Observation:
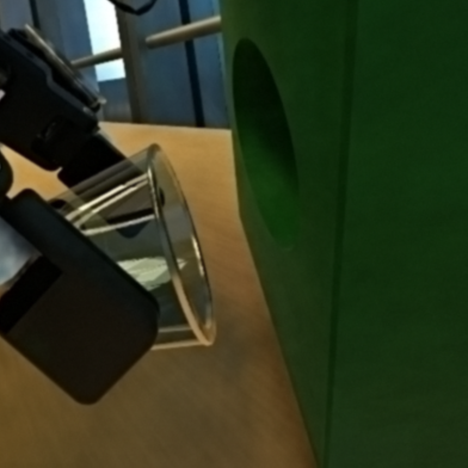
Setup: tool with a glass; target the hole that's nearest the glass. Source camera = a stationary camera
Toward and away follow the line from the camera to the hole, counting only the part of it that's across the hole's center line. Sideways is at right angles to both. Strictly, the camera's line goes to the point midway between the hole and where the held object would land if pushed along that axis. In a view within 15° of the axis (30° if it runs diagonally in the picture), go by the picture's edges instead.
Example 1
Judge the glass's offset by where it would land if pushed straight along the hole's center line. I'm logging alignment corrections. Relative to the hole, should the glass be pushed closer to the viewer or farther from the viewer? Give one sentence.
It should be pushed closer to the viewer.
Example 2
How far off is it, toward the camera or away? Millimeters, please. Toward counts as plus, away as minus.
-9.1 mm
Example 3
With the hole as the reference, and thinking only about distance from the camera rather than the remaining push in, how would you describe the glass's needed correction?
Closer to the camera
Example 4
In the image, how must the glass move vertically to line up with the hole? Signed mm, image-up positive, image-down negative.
+21.3 mm
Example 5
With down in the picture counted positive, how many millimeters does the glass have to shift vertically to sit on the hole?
-21.3 mm
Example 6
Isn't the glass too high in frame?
No
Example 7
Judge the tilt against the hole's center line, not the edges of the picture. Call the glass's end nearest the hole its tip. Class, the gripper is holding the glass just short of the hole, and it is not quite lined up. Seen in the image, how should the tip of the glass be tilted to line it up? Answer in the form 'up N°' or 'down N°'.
down 11.6°
